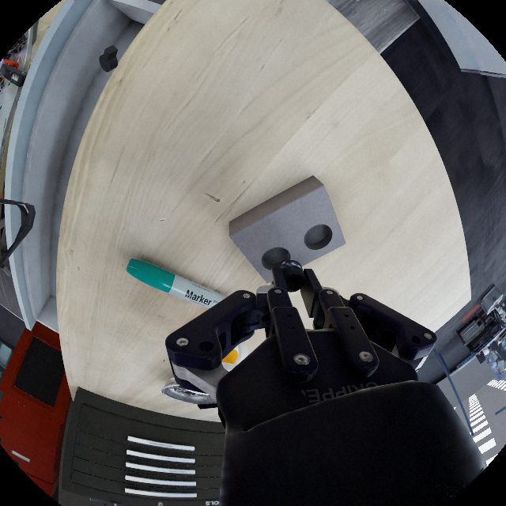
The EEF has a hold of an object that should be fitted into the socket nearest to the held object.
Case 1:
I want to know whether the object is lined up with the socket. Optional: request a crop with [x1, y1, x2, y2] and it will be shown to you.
[240, 200, 340, 300]
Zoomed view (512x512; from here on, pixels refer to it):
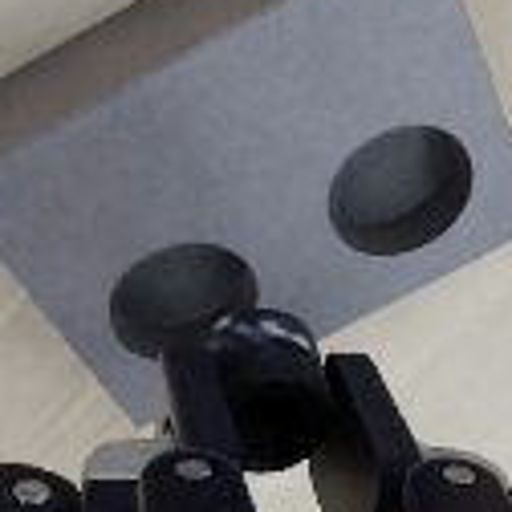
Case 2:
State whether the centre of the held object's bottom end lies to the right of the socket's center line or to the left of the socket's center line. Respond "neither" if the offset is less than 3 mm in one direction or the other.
right
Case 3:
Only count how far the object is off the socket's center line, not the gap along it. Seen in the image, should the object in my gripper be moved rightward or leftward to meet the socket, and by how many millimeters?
Leftward, 8.5 mm
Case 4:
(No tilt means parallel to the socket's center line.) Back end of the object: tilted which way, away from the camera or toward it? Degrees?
Toward the camera, 6.8°
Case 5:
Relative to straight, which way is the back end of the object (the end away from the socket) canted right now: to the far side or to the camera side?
Camera side
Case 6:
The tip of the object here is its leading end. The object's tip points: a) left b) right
b
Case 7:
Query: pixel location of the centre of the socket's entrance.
[184, 305]
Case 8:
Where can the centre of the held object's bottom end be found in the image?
[255, 360]
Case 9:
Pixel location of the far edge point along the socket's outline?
[202, 358]
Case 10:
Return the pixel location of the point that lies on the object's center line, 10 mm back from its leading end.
[262, 399]
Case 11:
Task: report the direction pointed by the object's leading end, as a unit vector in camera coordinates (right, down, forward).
[0.03, -0.53, 0.85]
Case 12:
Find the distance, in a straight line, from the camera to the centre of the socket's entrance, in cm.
19.1 cm
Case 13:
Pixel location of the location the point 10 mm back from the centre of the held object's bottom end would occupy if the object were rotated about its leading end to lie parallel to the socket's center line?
[270, 403]
